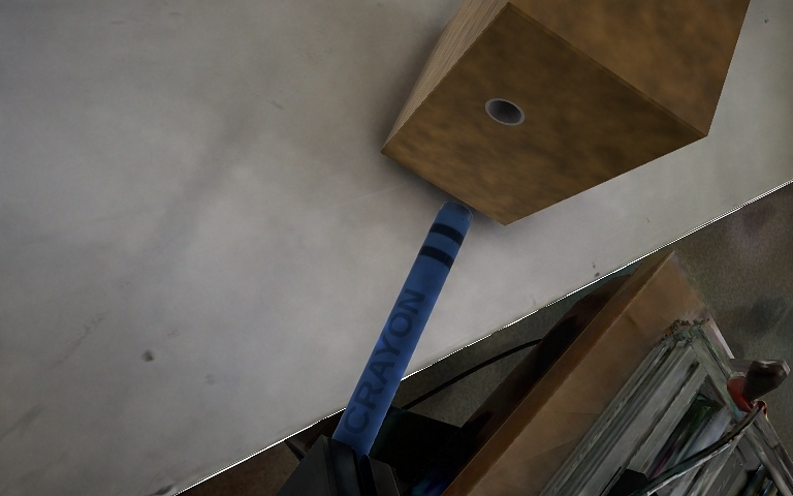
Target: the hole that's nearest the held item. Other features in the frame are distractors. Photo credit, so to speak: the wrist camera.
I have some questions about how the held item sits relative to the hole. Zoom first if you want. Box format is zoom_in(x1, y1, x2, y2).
zoom_in(250, 40, 600, 390)
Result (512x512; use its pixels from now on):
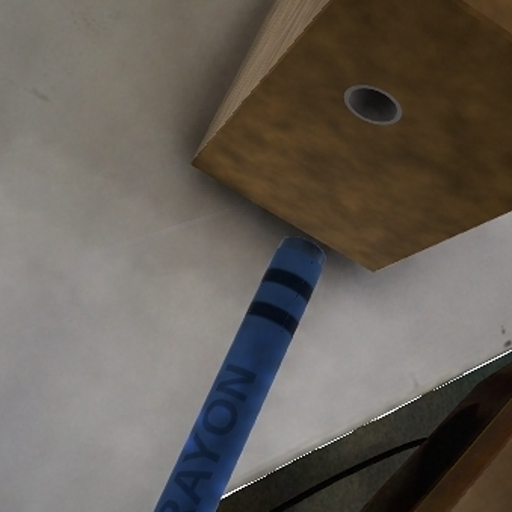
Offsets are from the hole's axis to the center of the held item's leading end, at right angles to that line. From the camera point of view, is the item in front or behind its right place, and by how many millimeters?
In front, 5.2 mm
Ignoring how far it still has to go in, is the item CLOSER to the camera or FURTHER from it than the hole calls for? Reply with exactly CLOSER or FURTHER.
CLOSER
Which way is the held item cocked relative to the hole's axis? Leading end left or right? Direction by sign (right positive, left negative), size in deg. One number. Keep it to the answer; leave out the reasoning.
0
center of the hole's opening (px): (372, 105)
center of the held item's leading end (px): (304, 247)
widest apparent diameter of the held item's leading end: 48 px
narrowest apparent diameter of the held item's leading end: 19 px
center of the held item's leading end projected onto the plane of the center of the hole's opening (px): (376, 87)
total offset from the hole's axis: 5.3 mm
